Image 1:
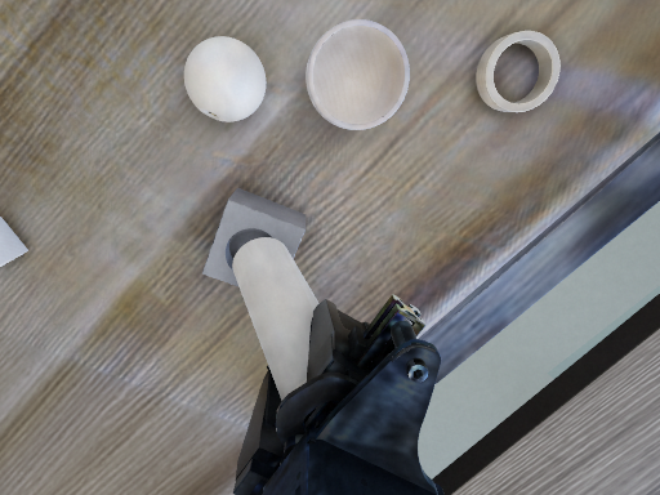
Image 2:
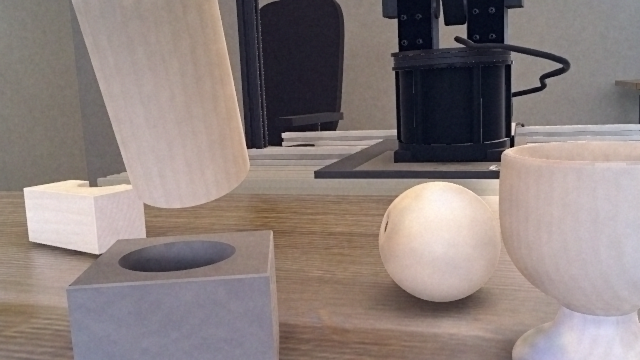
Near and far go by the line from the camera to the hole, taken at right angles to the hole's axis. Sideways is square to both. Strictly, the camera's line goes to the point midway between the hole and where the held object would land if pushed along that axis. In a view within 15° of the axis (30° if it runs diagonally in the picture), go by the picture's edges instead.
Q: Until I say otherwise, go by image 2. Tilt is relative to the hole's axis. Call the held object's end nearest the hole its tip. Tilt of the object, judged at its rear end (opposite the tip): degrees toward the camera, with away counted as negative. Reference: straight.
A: 22.7°

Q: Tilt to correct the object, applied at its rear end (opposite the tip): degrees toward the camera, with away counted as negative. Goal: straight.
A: -22.7°

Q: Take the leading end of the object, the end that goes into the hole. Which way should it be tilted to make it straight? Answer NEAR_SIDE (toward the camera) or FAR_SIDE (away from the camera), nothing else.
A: NEAR_SIDE

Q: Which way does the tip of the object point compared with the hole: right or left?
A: Right

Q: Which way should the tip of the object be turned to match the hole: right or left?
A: Left

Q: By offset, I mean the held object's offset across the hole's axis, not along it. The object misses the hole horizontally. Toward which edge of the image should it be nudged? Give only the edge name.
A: left

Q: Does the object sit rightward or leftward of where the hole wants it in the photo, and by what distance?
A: Rightward, 5.3 mm

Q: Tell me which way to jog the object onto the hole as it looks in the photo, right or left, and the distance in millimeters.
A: Left, 5.3 millimeters

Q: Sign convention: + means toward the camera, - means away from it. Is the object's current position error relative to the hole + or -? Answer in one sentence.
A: The error is +.

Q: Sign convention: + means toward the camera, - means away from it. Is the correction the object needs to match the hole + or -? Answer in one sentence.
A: The correction is -.

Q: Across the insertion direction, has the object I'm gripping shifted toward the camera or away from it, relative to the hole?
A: It has shifted toward the camera.
